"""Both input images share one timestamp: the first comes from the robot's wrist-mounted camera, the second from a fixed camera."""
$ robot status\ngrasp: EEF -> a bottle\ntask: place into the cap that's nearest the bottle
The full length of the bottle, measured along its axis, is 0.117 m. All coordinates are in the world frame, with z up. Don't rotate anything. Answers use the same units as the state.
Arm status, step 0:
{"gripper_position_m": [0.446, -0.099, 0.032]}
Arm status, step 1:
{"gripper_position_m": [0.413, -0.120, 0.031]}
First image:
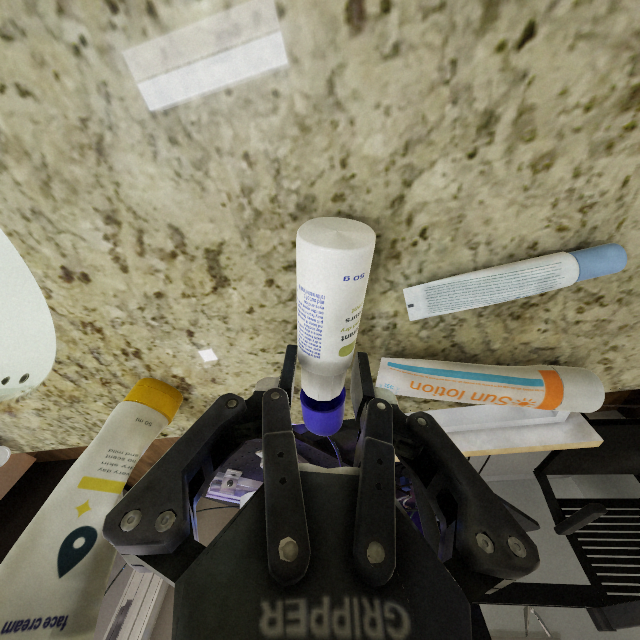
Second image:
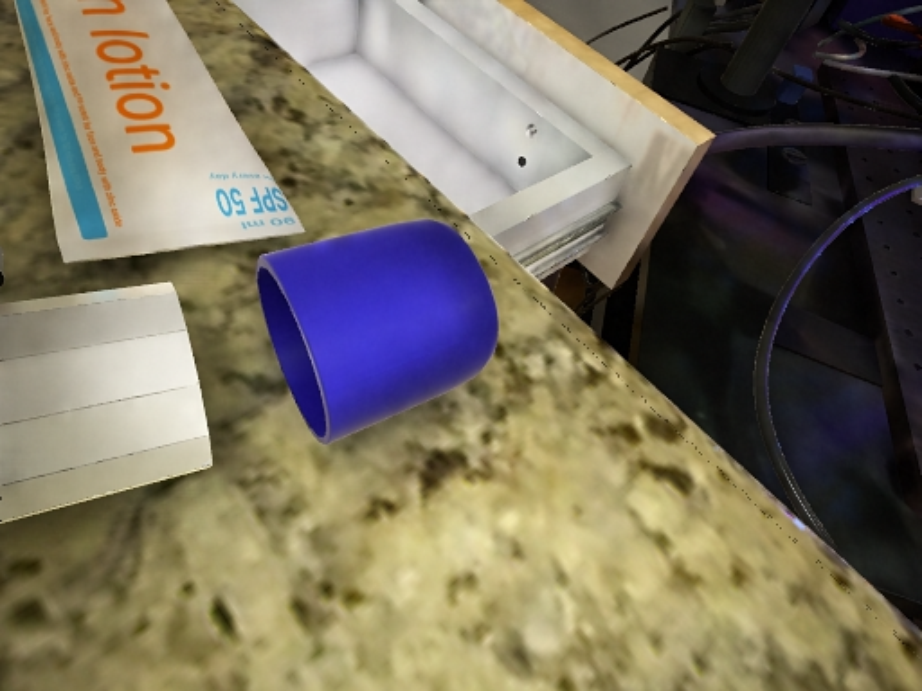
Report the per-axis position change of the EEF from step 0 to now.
[-0.033, -0.021, -0.001]
